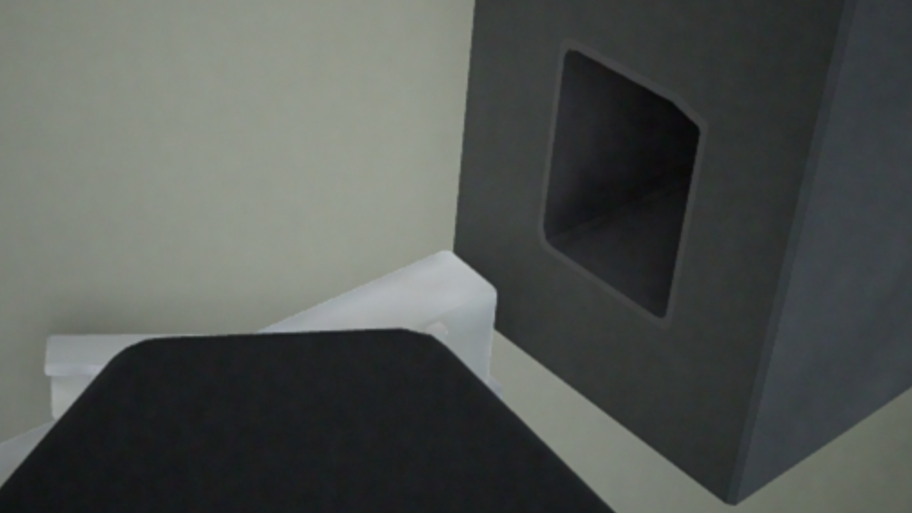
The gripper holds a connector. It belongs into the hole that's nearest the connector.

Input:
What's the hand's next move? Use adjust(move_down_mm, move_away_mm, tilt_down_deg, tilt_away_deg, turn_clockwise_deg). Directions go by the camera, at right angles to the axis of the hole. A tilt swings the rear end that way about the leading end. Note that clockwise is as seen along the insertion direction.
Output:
adjust(-3.8, -3.9, 0, -3, -2)
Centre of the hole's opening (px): (615, 183)
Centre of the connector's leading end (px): (479, 325)
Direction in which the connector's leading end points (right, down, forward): [0.79, -0.31, 0.53]
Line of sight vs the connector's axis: 58.8 deg
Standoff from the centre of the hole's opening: 0.0091 m
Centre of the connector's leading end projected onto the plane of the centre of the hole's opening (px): (601, 266)
